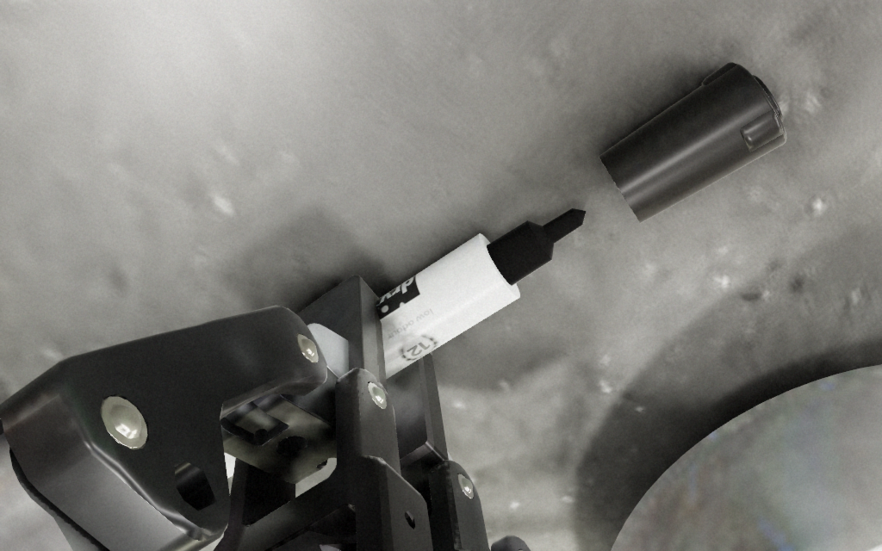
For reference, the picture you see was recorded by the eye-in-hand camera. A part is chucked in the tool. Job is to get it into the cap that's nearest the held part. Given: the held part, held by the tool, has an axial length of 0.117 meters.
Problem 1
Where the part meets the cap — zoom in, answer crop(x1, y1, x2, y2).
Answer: crop(500, 50, 760, 310)
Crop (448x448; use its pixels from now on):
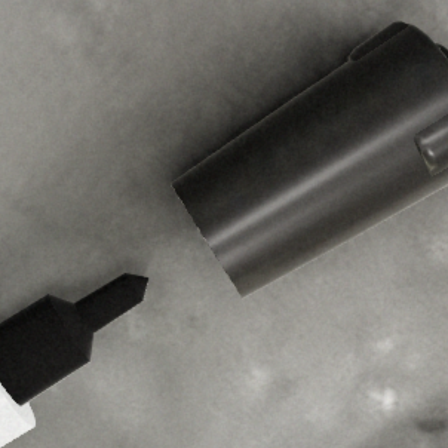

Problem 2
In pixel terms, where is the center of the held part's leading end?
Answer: (149, 277)

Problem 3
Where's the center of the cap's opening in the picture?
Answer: (206, 241)

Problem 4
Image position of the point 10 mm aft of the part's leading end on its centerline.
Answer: (77, 322)

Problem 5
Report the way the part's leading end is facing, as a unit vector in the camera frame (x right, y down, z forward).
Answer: [0.82, -0.52, -0.21]

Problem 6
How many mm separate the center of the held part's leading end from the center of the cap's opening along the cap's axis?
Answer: 7.8 mm

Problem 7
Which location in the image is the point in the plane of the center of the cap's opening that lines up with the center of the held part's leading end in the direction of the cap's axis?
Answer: (206, 242)

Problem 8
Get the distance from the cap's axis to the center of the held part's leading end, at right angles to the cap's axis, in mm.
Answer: 1.7
